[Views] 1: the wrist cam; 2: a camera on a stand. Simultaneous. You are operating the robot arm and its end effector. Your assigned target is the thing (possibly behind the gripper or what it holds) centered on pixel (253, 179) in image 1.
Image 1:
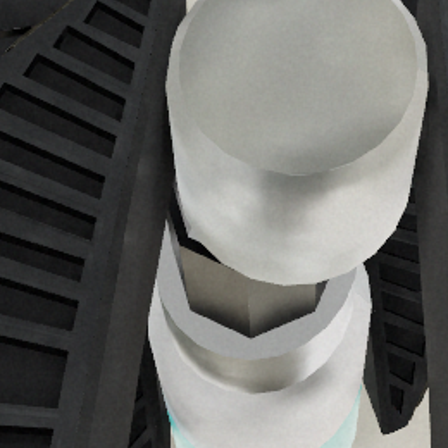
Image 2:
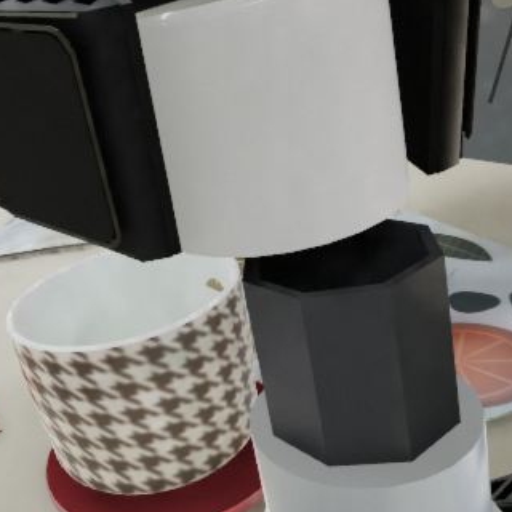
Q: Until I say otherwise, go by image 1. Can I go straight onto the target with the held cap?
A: Not yet. Move the held cap 5.6 mm left and 2.0 mm farther from the camera. Then guide it straight on.
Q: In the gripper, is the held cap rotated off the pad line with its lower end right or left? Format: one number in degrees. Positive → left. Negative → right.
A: 0
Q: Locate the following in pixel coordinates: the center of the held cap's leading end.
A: [295, 164]
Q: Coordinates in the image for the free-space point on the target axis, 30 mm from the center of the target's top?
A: [247, 65]
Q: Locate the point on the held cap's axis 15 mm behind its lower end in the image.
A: [297, 106]
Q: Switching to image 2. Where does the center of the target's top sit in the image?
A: [336, 252]
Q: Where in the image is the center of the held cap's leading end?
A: [278, 203]
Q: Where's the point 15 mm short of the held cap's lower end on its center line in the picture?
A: [256, 84]
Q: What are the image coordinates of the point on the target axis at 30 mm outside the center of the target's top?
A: [298, 7]
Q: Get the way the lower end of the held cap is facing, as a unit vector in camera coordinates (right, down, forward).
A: [0.24, 0.91, 0.33]
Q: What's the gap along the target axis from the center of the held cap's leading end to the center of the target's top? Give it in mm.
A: 7.8 mm
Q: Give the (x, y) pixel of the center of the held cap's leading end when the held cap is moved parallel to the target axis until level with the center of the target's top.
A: [288, 261]
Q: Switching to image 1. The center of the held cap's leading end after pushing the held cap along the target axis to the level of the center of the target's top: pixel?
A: [295, 190]
